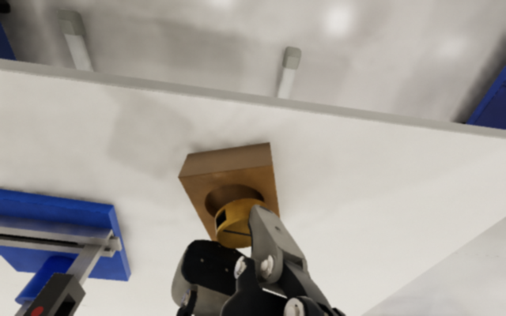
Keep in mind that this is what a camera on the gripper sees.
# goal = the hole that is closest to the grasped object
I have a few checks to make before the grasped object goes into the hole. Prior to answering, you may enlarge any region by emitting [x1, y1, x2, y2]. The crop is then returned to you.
[180, 150, 300, 270]
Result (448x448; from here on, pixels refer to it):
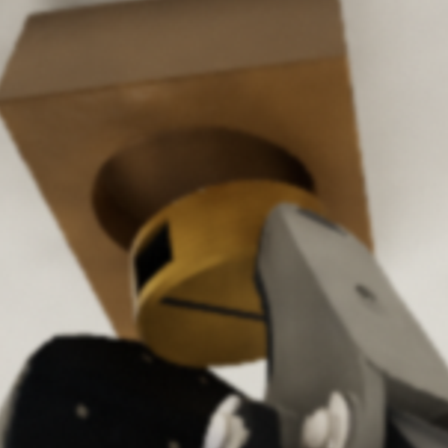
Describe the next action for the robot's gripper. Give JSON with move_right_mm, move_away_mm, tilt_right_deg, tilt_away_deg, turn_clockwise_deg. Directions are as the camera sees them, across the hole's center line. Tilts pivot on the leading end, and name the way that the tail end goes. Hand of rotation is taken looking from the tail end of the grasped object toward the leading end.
{"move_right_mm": -5.7, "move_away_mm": -2.5, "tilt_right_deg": -12, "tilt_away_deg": -2, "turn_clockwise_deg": 0}
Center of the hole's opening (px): [205, 206]
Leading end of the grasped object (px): [232, 241]
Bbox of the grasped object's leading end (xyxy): [129, 176, 329, 297]
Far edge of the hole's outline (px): [202, 273]
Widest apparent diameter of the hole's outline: 227 px
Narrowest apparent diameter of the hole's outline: 147 px
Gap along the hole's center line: 6.4 mm
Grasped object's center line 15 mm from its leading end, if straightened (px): [229, 309]
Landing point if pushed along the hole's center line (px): [233, 216]
